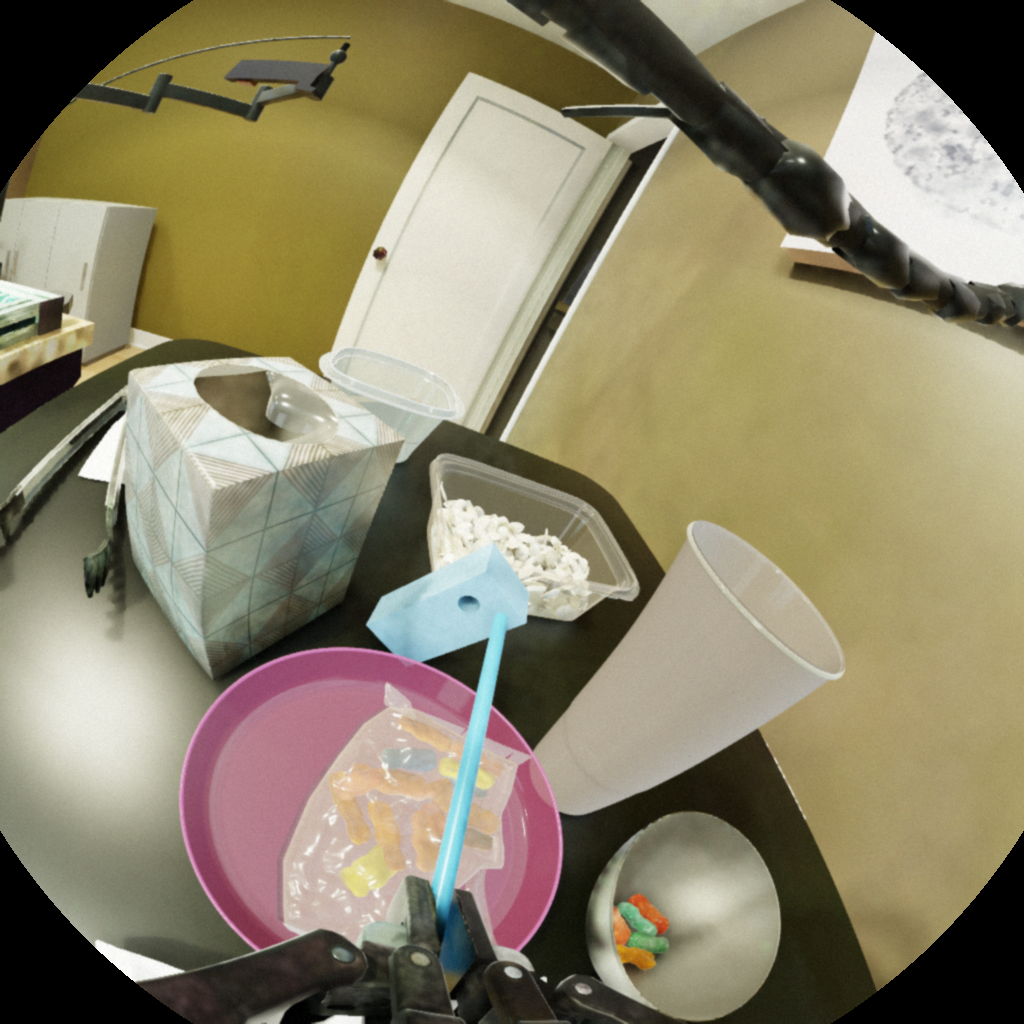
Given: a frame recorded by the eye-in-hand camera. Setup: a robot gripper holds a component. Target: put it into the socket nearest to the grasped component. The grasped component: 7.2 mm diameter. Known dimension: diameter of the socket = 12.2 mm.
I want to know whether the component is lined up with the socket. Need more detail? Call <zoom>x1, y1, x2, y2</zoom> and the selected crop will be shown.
<zoom>400, 500, 560, 660</zoom>
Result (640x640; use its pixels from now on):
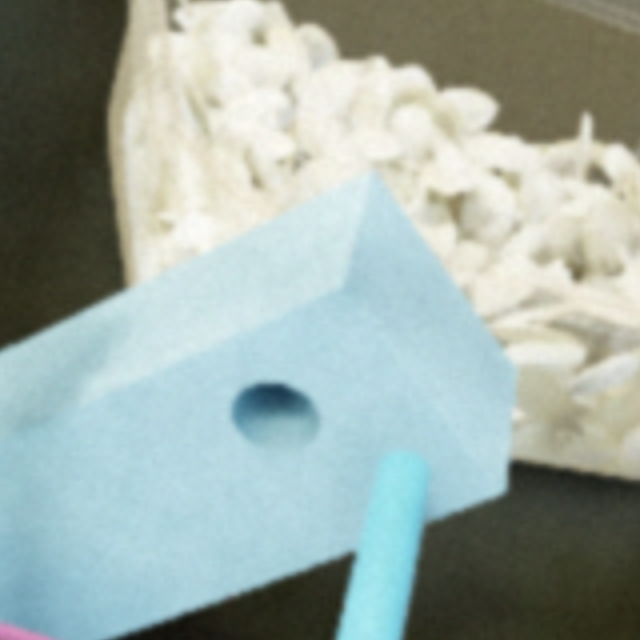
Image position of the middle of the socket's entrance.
[275, 417]
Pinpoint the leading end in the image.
[405, 466]
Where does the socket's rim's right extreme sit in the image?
[319, 428]
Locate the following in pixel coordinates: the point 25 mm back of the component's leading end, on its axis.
[375, 610]
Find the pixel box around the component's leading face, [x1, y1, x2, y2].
[378, 446, 433, 487]
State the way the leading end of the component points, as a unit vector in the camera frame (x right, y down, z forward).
[0.12, -0.48, 0.87]
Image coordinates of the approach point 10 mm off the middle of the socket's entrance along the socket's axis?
[262, 465]
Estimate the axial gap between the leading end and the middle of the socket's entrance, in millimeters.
11.5 mm
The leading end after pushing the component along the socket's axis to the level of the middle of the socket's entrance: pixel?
[415, 411]
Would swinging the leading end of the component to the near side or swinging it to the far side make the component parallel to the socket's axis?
far side
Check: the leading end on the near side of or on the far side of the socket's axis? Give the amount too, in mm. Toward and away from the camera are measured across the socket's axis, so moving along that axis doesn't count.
near side, 6.8 mm
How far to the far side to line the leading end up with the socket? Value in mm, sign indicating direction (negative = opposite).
6.8
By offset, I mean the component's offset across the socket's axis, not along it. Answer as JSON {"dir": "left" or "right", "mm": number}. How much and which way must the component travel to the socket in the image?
{"dir": "left", "mm": 18.1}
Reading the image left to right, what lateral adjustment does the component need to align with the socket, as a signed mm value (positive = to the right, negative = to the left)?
-18.1 mm
